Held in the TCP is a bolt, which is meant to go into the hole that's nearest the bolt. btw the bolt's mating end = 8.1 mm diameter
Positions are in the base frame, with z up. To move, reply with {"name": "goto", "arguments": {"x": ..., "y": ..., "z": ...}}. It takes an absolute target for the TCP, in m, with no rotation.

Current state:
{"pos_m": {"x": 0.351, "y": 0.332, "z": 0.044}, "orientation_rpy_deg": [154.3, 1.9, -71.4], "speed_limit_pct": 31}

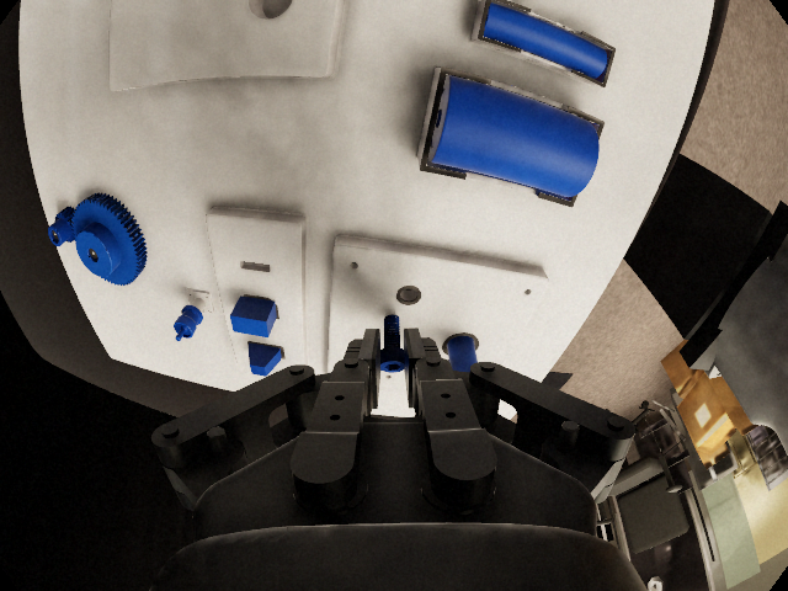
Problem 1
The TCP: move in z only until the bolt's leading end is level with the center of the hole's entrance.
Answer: {"name": "goto", "arguments": {"x": 0.351, "y": 0.332, "z": 0.041}}
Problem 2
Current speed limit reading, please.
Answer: 31%
